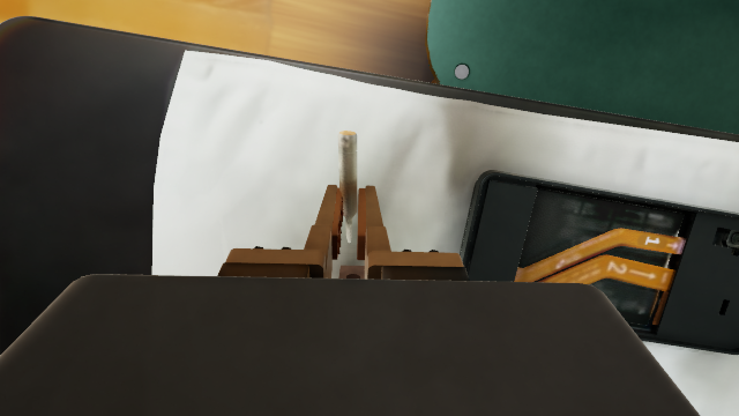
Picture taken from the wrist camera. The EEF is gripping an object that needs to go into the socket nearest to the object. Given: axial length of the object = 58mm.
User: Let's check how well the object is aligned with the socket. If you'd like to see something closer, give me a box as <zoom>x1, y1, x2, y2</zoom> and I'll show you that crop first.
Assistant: <zoom>290, 170, 430, 310</zoom>
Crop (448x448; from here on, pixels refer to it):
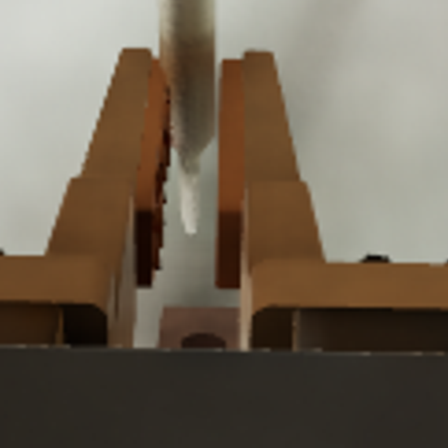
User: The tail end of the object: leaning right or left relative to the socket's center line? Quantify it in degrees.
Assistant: 0°
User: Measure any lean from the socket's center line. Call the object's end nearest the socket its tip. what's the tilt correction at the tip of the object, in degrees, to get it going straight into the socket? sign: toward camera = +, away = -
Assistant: +2°
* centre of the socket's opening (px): (203, 344)
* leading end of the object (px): (190, 233)
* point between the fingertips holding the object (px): (196, 93)
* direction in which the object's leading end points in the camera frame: [-0.02, 0.80, 0.60]
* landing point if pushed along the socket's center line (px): (192, 344)
